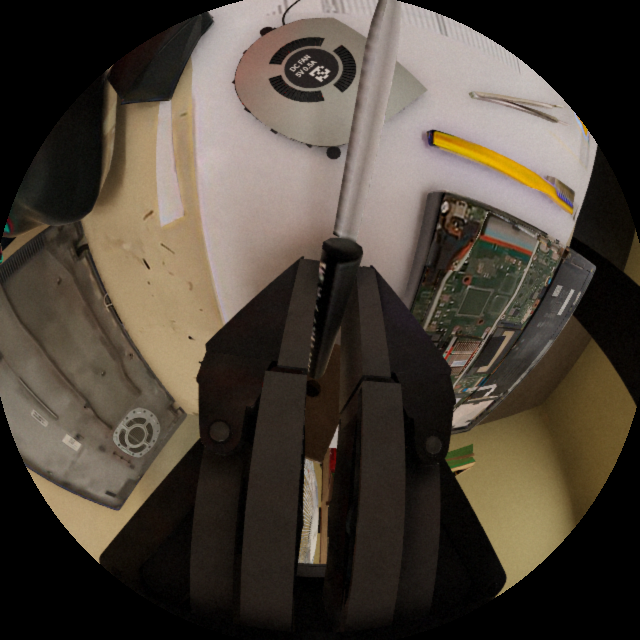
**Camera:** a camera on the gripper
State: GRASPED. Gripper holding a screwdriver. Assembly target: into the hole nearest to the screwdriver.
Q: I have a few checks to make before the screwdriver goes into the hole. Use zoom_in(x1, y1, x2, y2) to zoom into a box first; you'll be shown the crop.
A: zoom_in(260, 320, 360, 420)
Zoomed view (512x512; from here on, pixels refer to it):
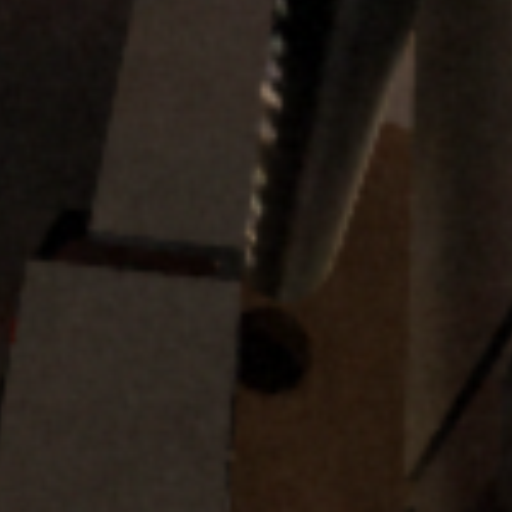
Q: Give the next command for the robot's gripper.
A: It's lined up and straight, so push it straight in.
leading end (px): [283, 252]
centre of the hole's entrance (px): [267, 349]
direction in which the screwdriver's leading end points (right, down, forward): [-0.11, 0.62, 0.78]
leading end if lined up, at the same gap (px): [286, 249]
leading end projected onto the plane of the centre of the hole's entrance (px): [265, 352]
